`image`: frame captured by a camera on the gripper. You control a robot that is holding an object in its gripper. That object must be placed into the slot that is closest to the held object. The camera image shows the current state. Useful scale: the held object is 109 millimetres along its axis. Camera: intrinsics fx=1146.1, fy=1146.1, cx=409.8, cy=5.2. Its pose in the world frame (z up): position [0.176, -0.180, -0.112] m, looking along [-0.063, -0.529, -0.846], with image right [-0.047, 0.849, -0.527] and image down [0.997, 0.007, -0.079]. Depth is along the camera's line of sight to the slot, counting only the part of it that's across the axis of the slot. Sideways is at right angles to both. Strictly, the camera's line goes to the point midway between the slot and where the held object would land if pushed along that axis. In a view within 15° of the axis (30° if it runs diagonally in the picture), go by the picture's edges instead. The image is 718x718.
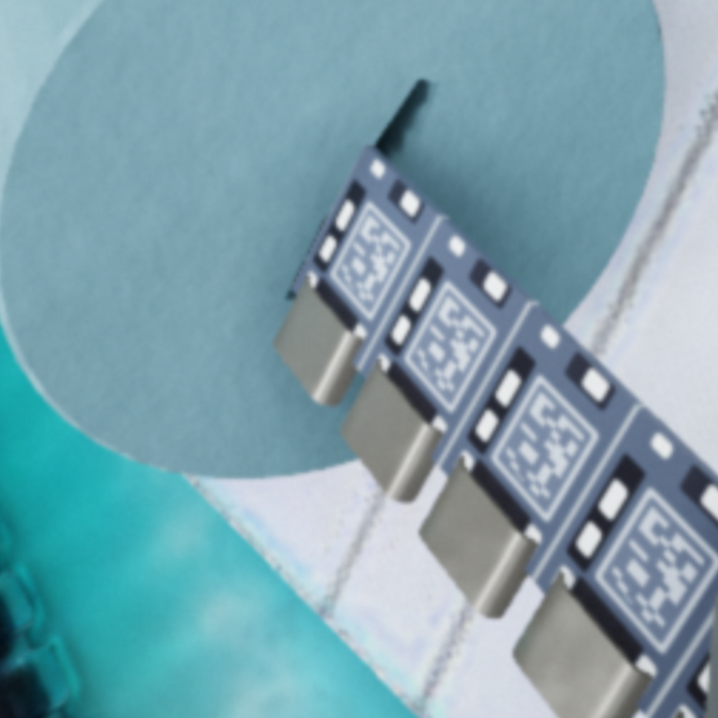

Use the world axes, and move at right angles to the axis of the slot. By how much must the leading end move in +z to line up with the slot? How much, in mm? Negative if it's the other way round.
-3.8
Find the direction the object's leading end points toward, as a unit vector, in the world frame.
[-0.45, -0.86, -0.23]
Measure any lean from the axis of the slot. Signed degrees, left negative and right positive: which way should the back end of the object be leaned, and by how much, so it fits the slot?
-7°
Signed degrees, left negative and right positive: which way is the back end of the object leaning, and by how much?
+7°
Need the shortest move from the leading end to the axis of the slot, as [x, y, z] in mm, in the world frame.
[-2.9, 3.6, -3.8]
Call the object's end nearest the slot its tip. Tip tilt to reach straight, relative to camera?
10° away from the camera.
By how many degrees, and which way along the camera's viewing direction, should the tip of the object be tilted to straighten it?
10° away from the camera
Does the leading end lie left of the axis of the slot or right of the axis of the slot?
Left
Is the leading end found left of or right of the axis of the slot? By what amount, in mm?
Left, 5.9 mm
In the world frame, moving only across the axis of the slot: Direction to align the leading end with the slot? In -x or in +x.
-x
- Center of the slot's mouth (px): (371, 195)
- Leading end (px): (320, 239)
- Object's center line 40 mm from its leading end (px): (655, 601)
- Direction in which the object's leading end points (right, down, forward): [-0.59, -0.44, 0.68]
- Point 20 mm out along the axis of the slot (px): (477, 334)
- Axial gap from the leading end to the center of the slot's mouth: 1.9 mm
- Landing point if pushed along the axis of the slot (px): (312, 226)
